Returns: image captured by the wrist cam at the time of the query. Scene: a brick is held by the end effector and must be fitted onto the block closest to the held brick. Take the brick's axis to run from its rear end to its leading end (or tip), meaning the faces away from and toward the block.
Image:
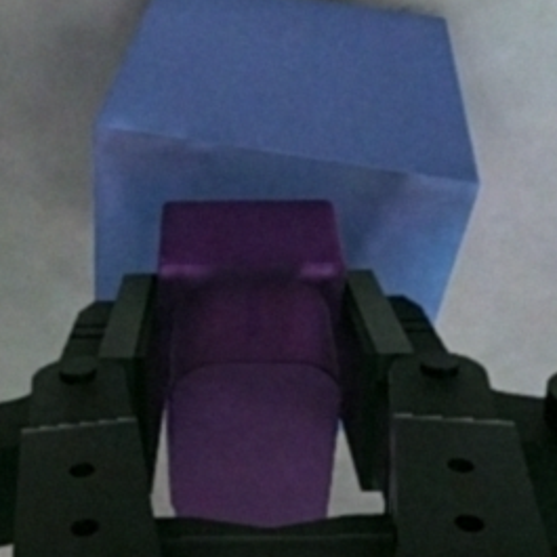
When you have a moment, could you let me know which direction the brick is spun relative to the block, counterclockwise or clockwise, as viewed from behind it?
Counterclockwise

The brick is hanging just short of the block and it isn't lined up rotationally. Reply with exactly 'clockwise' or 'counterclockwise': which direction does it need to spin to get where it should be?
clockwise

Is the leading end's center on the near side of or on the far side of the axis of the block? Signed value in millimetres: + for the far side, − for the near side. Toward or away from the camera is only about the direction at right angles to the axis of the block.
4

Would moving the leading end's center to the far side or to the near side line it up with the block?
near side

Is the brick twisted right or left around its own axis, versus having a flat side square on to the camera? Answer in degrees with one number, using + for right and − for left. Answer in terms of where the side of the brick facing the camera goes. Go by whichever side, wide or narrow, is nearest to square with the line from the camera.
3

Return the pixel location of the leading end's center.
(244, 334)

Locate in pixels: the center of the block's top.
(262, 302)

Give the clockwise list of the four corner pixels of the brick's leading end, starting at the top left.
(161, 200), (335, 198), (311, 442), (172, 442)

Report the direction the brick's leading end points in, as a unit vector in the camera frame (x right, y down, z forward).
[0.00, -0.61, 0.79]

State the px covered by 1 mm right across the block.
5.1

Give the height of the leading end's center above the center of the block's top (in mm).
6

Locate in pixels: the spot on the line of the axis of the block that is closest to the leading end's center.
(260, 321)

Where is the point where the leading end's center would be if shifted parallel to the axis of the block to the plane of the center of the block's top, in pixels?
(247, 315)
